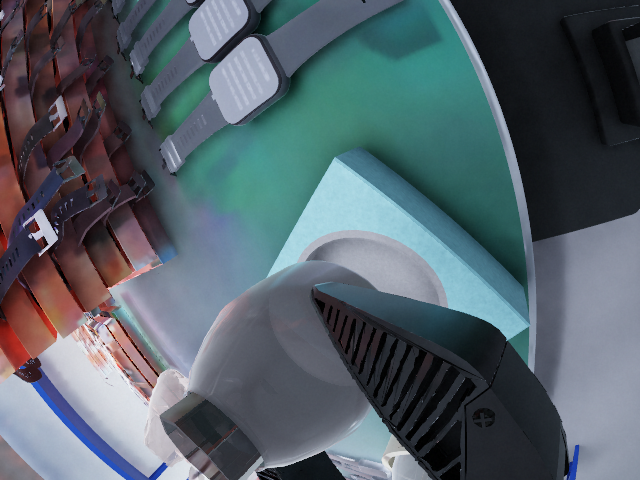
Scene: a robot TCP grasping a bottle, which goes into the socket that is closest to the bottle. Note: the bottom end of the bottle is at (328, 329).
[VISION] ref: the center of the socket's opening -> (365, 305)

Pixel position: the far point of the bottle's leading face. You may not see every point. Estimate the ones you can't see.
(303, 368)
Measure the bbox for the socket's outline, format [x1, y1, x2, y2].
[299, 237, 440, 356]
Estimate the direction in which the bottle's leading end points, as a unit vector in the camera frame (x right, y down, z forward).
[0.48, -0.23, 0.85]
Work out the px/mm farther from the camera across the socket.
1.6
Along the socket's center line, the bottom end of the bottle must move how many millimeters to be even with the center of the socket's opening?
14.1 mm
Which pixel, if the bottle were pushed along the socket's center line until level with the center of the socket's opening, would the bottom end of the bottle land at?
(341, 310)
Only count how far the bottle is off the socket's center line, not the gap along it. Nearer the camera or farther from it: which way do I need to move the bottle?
Nearer the camera.
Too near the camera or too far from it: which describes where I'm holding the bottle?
Too far from it.
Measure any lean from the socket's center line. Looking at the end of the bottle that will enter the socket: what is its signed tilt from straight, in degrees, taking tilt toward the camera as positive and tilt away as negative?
-11°
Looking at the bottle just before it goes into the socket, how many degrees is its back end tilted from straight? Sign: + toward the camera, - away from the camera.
+11°
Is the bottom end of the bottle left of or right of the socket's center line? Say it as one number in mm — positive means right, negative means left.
-8.6
